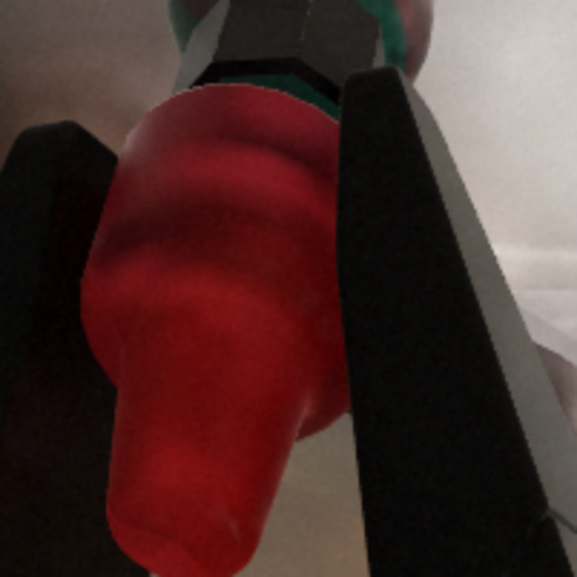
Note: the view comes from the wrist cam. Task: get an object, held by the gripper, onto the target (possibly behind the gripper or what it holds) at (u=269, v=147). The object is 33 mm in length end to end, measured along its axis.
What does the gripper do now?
Swing the object's back end 3° toward the viewer, pivoting on its leading end. Move the object 2 mm toward the viewer. Then guide it straight on.
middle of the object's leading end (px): [256, 193]
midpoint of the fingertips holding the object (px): [220, 122]
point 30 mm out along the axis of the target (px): [203, 417]
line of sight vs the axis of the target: 35°
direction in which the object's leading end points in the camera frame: [0.16, -0.54, 0.82]
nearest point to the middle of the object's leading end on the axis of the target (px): [261, 177]
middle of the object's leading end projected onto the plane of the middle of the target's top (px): [263, 163]
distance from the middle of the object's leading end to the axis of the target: 2 mm
